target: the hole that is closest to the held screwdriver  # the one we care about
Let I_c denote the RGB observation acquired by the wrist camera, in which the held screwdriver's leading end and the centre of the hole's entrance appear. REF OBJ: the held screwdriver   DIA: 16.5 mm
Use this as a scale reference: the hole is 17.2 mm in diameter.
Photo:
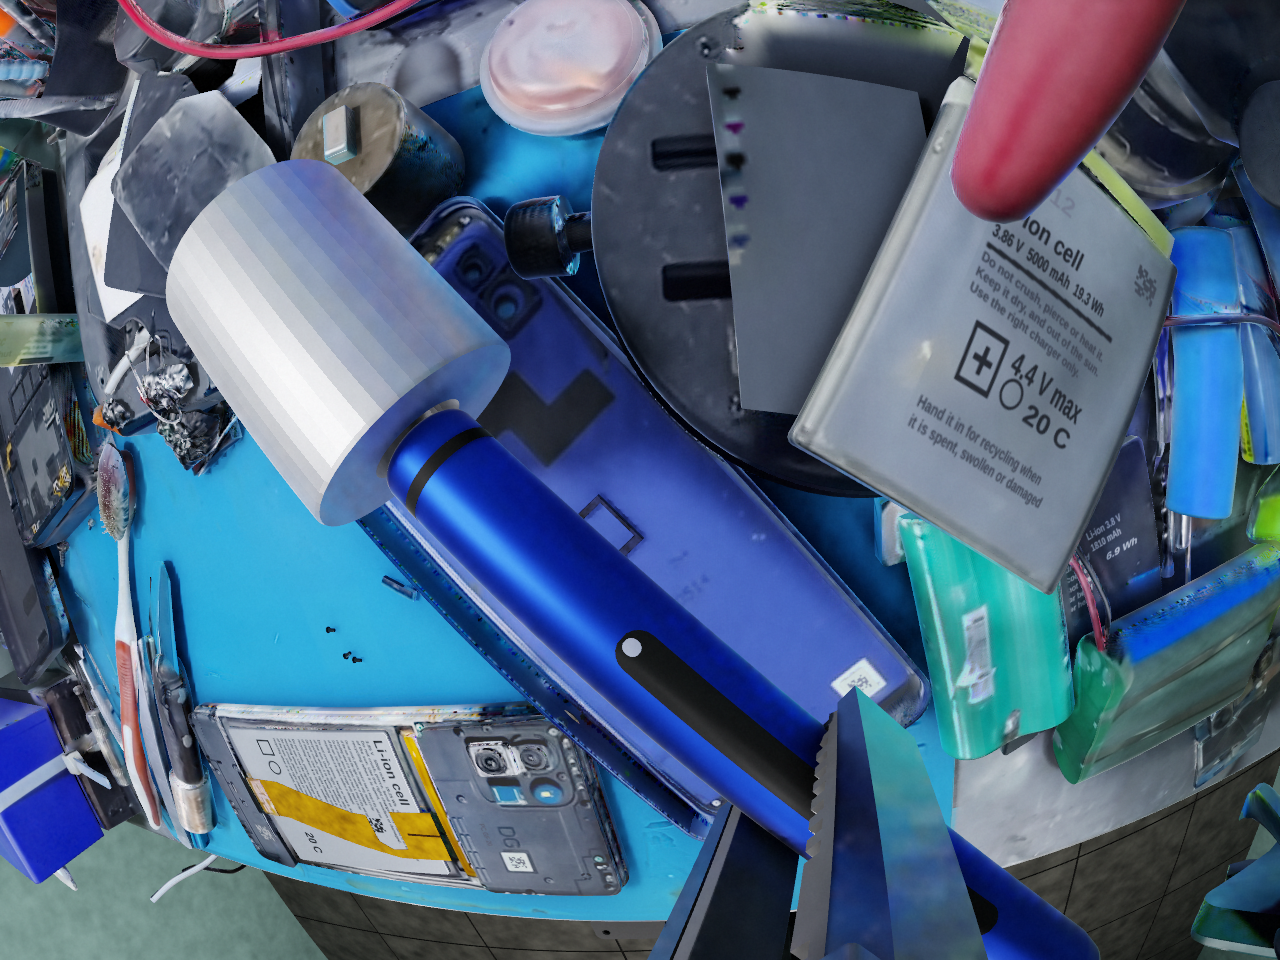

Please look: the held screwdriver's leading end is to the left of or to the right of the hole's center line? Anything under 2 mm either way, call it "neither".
neither

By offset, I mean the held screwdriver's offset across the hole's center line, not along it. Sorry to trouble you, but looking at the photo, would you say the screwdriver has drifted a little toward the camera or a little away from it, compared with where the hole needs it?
toward

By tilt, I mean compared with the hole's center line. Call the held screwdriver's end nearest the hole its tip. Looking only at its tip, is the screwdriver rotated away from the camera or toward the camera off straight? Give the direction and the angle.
Away from the camera, 12°

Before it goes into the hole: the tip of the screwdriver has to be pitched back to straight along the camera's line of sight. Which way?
Toward the lens

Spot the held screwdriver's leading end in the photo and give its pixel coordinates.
[423, 446]

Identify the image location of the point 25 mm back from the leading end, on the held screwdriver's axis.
[541, 560]

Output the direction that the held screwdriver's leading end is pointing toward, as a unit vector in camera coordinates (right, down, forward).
[-0.75, -0.64, 0.16]

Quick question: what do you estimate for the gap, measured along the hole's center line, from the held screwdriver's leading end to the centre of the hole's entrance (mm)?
2

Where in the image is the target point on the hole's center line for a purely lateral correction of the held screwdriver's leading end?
[427, 449]

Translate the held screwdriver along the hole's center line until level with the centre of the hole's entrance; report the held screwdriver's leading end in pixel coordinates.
[413, 436]
